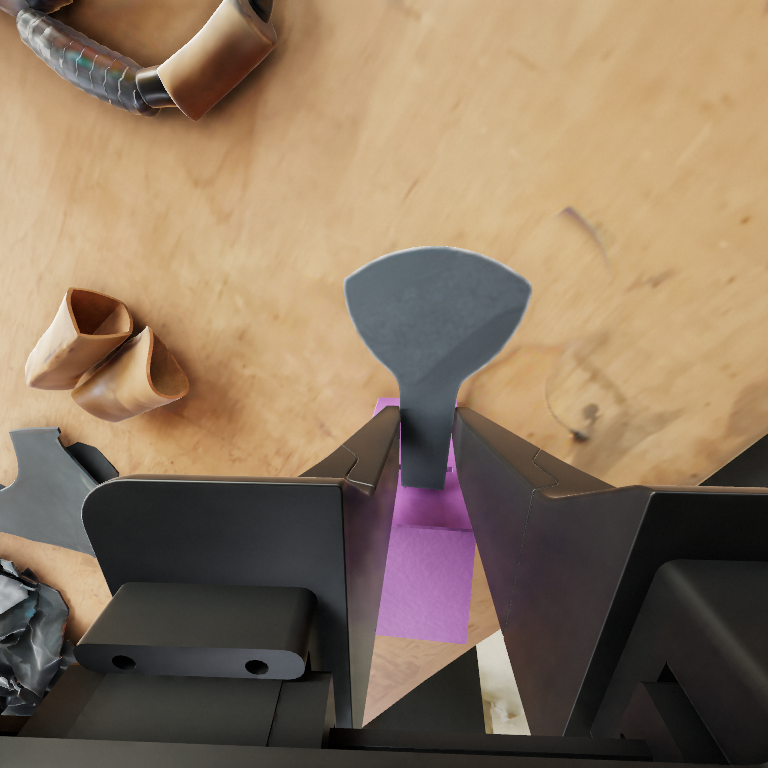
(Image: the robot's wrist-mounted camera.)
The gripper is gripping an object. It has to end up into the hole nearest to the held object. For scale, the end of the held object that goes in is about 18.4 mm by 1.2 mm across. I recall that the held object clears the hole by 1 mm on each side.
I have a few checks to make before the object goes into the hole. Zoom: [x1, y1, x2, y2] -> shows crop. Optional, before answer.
[270, 260, 580, 570]
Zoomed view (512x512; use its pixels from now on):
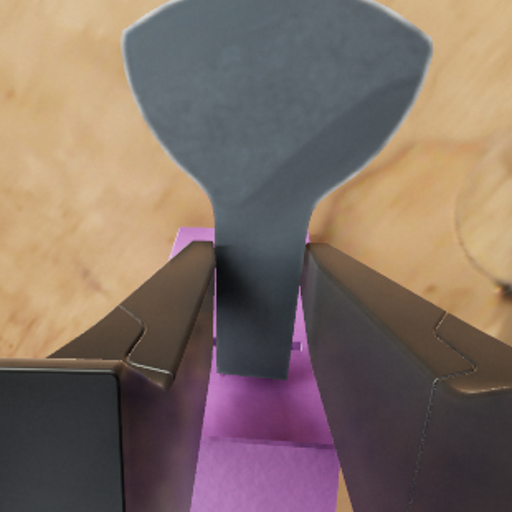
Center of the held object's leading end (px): (251,375)
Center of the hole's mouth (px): (253,343)
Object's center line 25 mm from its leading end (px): (258,261)
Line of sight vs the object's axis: 53°
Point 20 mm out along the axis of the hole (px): (255,260)

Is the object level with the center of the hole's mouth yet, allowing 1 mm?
Yes
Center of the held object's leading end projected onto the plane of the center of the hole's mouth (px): (251,378)
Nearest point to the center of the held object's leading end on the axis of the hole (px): (253,340)

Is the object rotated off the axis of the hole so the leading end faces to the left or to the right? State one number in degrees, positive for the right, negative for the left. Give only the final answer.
-2

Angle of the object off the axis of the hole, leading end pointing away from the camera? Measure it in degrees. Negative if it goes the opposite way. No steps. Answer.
-1

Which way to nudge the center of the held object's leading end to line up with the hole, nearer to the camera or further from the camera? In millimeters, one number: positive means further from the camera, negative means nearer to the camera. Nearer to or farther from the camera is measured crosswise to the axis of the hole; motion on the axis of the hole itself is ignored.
+11

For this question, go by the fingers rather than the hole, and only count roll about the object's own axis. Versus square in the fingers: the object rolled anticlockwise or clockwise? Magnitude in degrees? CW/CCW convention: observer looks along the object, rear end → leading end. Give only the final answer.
Clockwise, 8°

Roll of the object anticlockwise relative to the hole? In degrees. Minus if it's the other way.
-3

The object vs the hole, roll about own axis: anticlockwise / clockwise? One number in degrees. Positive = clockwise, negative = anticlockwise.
+3
